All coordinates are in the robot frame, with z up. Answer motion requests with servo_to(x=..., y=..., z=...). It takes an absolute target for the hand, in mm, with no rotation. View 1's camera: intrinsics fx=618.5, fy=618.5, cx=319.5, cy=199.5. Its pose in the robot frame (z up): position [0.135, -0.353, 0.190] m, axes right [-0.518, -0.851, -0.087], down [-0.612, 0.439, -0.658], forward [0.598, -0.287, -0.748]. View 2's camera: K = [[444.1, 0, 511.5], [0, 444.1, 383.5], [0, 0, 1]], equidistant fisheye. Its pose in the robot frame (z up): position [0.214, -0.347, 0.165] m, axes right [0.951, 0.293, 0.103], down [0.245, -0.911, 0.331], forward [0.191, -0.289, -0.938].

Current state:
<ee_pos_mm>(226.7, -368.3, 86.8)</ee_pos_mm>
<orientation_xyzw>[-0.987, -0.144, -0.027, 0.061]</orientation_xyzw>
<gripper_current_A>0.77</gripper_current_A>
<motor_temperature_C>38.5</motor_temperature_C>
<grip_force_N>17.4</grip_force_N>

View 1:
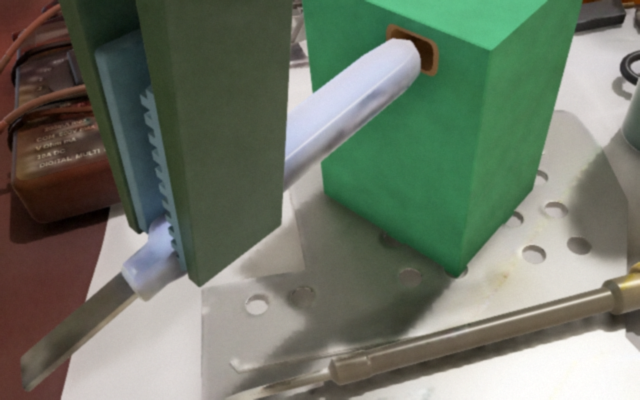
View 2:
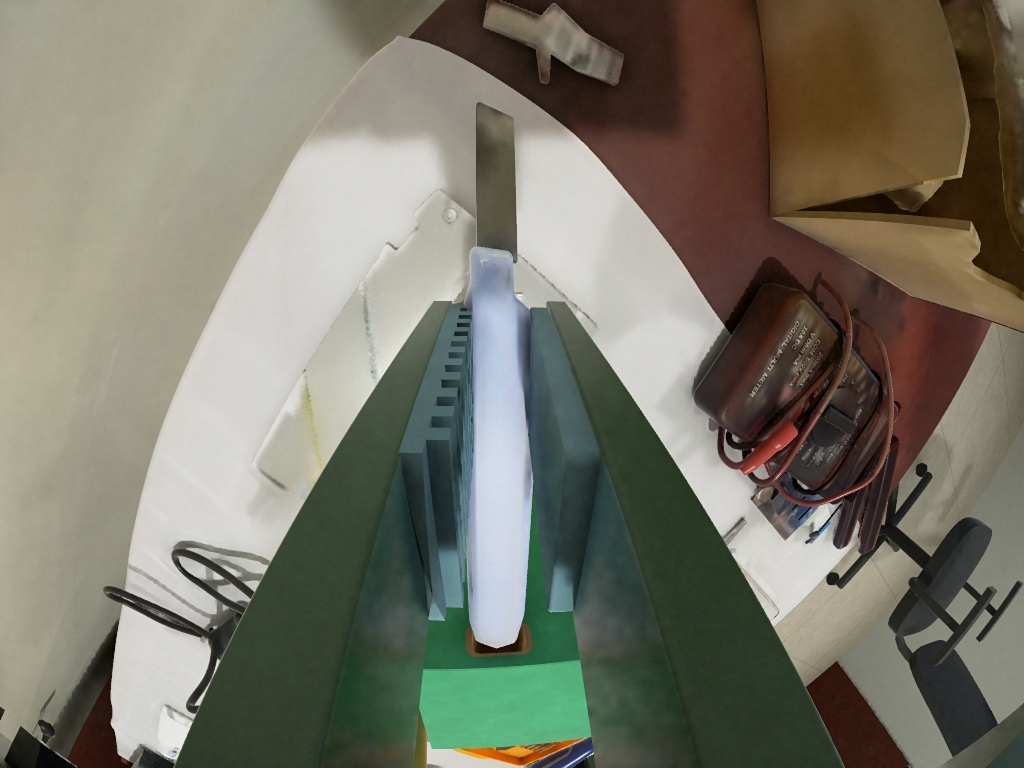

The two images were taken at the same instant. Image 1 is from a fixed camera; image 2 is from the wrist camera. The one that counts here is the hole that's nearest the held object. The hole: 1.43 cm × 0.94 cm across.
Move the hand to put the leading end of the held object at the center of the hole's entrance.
servo_to(x=227.2, y=-368.9, z=86.3)
